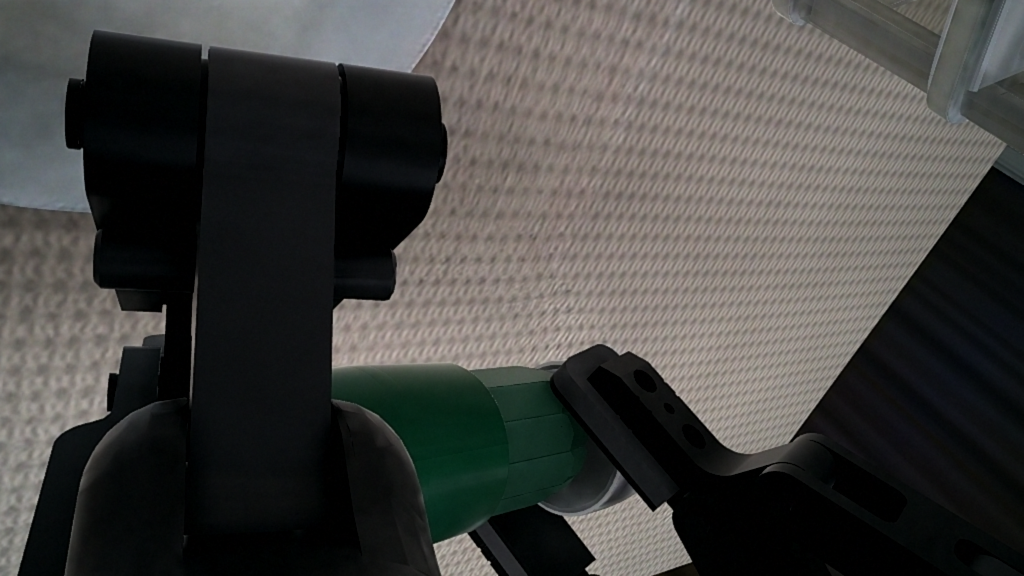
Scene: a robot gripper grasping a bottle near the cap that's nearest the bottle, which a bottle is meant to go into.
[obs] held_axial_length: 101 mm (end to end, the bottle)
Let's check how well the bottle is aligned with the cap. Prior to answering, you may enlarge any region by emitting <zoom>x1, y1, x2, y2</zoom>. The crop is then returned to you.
<zoom>380, 216, 740, 576</zoom>
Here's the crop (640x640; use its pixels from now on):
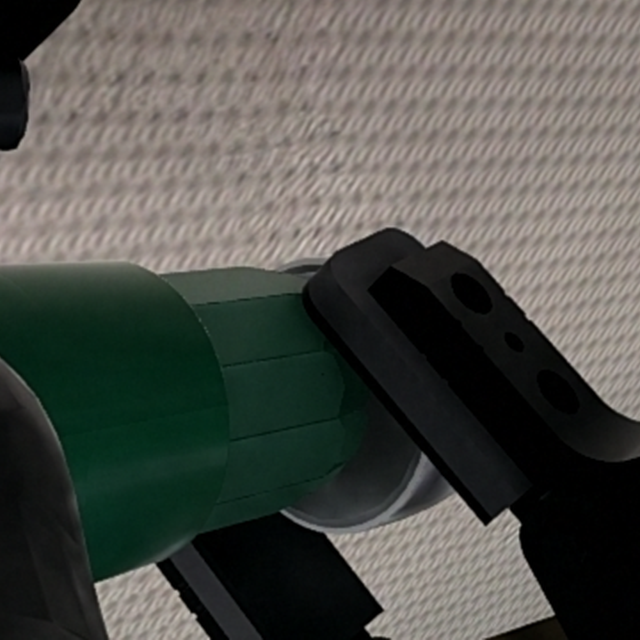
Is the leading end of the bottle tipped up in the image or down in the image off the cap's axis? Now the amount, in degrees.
0°
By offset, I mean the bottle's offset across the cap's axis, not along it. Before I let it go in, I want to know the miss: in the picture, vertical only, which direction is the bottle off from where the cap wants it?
Up
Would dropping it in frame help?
Yes
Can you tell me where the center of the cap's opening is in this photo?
(320, 395)
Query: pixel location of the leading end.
(286, 381)
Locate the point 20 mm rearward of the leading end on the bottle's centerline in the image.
(184, 399)
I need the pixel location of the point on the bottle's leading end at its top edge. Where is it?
(265, 272)
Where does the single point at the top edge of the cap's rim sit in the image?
(295, 274)
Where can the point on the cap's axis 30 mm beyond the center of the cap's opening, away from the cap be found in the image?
(169, 426)
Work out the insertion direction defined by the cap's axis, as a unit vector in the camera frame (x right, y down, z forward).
[0.67, 0.00, 0.74]
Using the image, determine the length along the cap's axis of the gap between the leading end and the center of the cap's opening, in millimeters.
7
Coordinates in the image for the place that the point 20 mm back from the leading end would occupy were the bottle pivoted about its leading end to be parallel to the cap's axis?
(184, 400)
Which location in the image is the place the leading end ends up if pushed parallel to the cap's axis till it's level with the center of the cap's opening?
(316, 375)
